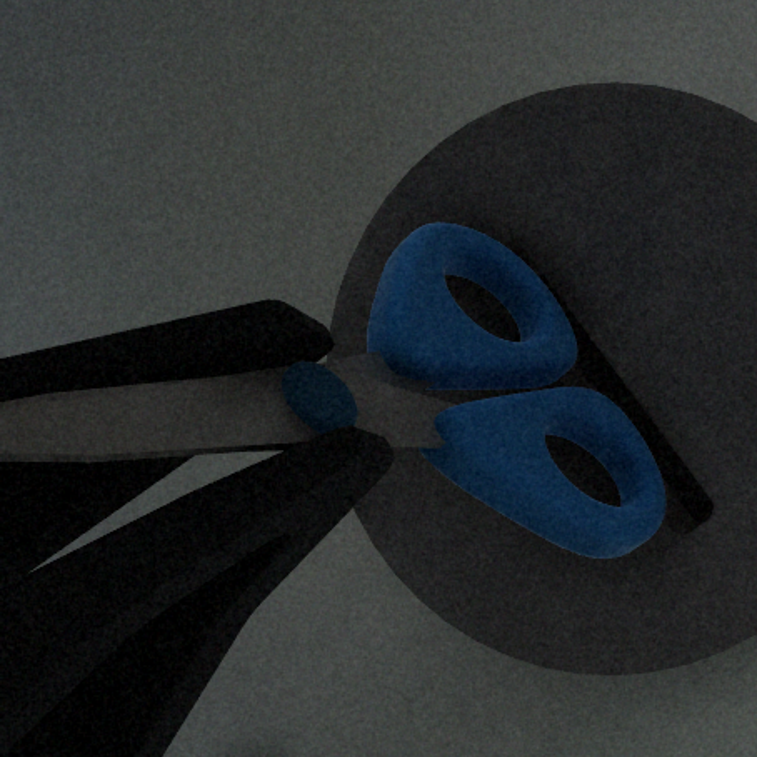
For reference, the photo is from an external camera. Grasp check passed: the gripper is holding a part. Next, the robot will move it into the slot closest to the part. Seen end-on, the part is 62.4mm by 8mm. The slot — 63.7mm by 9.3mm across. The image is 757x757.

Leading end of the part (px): (591, 384)
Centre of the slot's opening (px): (596, 387)
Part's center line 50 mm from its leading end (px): (426, 397)

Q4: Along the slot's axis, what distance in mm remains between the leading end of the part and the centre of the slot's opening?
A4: Hard to tell when looking along the axis: roughly 0 to 16 mm. A look from the side would help.

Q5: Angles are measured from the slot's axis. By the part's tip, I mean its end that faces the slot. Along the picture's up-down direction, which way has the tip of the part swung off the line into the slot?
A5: Upward

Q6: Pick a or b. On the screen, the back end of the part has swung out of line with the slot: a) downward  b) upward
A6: a

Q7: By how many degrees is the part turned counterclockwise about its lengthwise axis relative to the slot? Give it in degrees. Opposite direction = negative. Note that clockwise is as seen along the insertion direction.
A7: -4

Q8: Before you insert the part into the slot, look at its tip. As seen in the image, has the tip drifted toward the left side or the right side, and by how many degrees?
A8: The right side, 14 degrees

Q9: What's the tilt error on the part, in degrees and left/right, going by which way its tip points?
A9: 14° right
